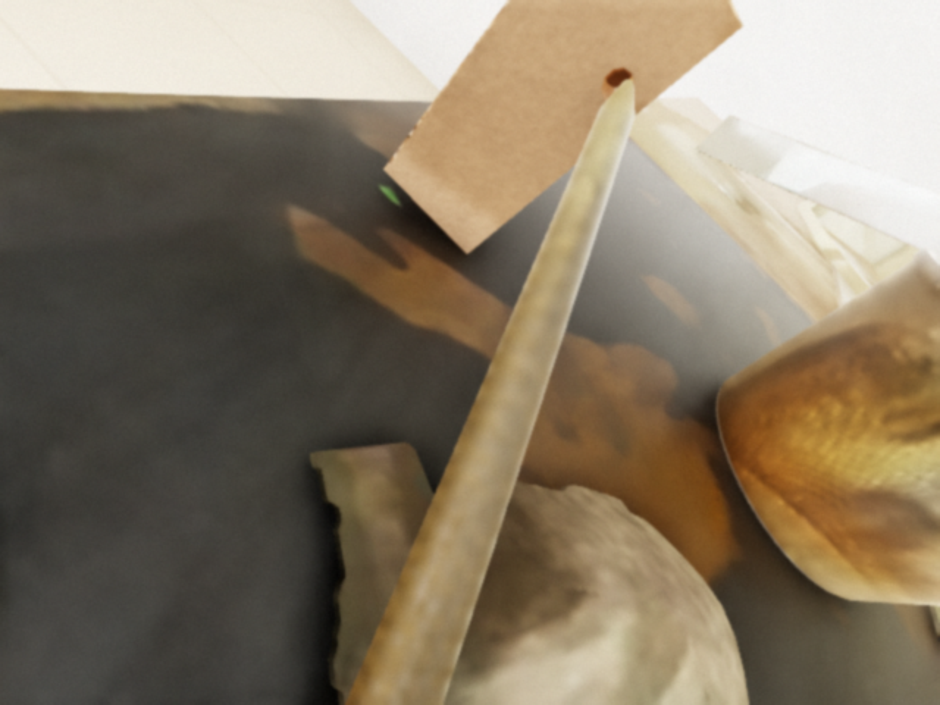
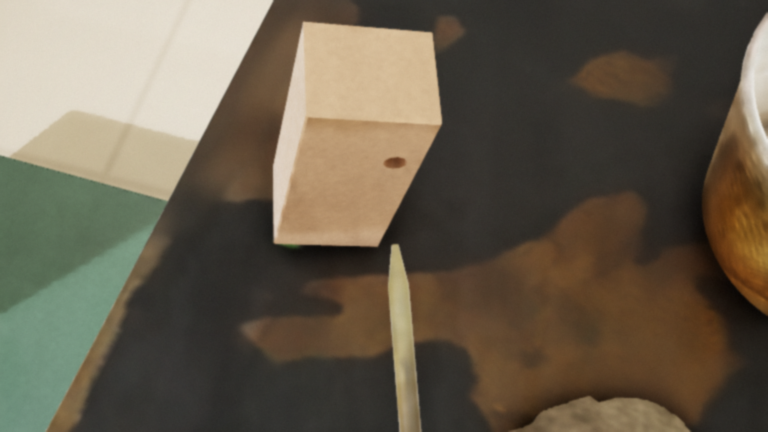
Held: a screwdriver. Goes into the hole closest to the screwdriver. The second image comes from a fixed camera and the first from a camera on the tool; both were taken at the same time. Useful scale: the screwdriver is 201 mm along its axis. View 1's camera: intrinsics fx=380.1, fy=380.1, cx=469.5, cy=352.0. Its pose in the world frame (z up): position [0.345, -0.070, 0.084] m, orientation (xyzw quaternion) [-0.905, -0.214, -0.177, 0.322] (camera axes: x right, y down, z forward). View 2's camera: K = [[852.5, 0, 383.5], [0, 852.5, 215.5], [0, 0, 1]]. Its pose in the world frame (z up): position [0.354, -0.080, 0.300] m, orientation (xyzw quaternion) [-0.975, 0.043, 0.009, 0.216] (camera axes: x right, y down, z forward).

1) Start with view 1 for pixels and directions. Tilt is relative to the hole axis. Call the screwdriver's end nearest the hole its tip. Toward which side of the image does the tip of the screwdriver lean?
Right
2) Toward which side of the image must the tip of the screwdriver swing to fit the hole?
Left
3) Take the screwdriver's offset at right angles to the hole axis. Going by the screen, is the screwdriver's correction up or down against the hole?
The correction is down on the screen.
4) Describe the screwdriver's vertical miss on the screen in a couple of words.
Too far up
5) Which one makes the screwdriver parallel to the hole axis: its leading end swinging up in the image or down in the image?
Down
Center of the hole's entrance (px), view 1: (617, 86)
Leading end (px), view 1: (627, 85)
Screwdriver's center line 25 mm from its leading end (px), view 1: (599, 162)
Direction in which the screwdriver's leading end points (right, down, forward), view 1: [0.37, -0.80, 0.48]
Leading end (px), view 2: (394, 244)
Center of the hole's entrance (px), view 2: (395, 162)
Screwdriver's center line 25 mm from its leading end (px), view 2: (402, 331)
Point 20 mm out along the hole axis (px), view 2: (399, 221)
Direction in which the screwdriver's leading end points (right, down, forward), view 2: [-0.09, -0.97, 0.21]
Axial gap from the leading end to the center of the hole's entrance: 30 mm
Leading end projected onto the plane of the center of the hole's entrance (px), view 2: (388, 154)
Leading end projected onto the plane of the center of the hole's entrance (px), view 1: (629, 55)
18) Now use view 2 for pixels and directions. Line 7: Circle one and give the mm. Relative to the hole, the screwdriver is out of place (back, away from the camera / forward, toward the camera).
Forward, toward the camera, 6 mm
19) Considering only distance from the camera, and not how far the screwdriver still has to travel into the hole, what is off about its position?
It is too close to the camera
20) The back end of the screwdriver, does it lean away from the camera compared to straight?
Yes
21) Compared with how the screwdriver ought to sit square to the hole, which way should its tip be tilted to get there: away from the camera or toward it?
Away from the camera
